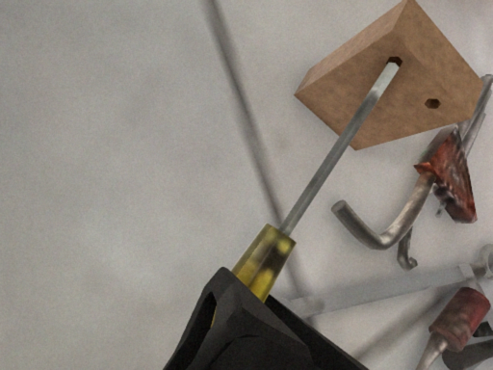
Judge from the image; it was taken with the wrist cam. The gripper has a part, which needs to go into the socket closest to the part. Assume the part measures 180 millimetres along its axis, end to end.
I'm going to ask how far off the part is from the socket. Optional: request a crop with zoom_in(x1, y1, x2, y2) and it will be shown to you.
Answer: zoom_in(340, 40, 440, 140)
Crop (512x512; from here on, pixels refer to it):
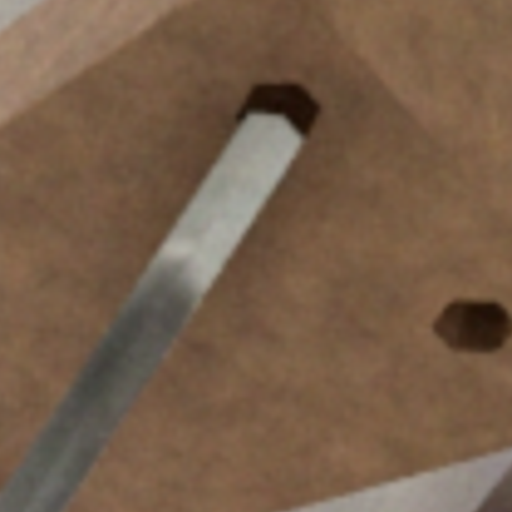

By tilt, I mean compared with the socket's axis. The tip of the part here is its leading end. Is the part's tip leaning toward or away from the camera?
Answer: It's leaning toward the camera.

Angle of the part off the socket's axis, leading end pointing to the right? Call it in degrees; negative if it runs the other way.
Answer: 6.1

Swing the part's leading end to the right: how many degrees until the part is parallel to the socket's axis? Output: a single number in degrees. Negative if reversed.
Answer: -6.1

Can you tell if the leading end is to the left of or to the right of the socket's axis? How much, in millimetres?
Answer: 0.2 mm right

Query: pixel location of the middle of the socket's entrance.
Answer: [278, 114]

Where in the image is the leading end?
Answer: [271, 134]

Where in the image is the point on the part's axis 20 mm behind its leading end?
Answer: [165, 301]

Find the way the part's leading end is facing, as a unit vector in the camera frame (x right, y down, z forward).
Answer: [0.56, -0.82, 0.13]

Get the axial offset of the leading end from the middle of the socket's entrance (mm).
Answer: 2.9

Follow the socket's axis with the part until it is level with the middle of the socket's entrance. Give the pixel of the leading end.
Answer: [281, 113]

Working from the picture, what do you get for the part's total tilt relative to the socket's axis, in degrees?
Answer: 11.5
